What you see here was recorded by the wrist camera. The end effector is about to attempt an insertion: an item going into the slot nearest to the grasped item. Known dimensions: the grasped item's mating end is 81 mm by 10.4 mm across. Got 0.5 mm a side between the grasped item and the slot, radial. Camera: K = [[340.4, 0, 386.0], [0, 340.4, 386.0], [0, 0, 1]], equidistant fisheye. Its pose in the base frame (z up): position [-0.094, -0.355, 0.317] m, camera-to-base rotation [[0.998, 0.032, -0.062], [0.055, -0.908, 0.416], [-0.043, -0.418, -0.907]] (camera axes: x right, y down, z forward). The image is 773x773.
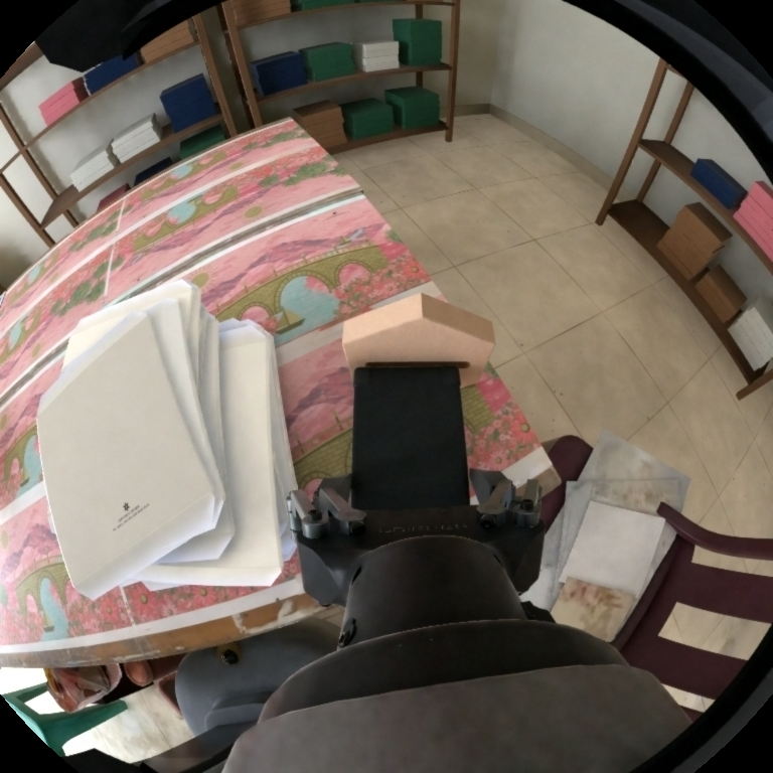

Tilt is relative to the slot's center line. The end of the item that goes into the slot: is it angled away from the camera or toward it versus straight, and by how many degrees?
Away from the camera, 1.7°
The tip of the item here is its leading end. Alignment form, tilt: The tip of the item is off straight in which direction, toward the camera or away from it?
The tip is off straight by 1.7° away from the camera.
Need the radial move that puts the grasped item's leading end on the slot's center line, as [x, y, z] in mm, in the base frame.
[9.0, 0.4, -0.3]
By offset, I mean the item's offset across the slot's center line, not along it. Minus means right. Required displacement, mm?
-9 mm
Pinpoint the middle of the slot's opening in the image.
(418, 365)
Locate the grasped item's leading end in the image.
(406, 367)
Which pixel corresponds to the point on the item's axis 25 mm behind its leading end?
(407, 396)
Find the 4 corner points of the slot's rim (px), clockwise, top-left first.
(364, 362), (471, 361), (469, 368), (365, 369)
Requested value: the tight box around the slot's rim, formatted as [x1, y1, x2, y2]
[364, 361, 471, 369]
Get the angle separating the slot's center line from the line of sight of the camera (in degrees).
61.8
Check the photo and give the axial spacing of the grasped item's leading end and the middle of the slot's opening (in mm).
2
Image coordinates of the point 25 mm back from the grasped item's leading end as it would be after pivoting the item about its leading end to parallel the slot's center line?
(406, 397)
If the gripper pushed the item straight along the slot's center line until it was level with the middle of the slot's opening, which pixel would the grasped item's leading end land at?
(406, 365)
